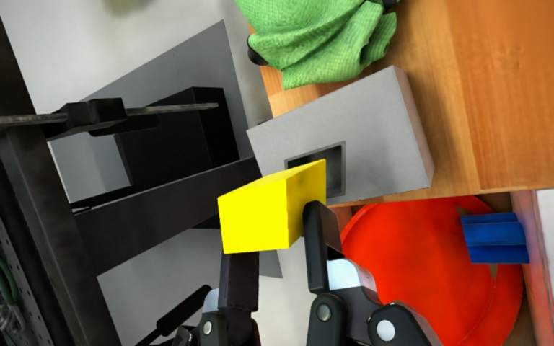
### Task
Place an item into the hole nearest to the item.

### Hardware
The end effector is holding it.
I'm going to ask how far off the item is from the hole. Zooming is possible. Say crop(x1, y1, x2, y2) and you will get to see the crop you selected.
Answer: crop(240, 80, 420, 260)
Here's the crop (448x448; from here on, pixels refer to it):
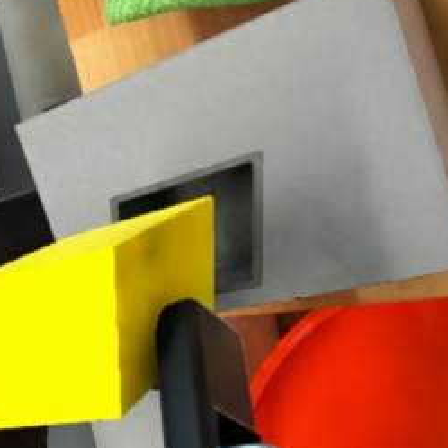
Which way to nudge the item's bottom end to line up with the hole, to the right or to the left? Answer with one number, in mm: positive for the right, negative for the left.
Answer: -3.6
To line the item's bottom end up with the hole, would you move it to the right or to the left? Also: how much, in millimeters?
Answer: 3.6 mm left
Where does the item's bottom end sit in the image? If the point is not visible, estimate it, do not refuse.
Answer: (136, 281)
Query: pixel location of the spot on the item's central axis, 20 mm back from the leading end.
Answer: (88, 312)
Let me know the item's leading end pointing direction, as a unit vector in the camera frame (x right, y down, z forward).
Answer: [0.52, -0.24, 0.82]
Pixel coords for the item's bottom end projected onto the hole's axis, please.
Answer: (121, 277)
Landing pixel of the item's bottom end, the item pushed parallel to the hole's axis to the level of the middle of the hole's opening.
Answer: (194, 242)
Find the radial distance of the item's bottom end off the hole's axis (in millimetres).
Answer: 3.7
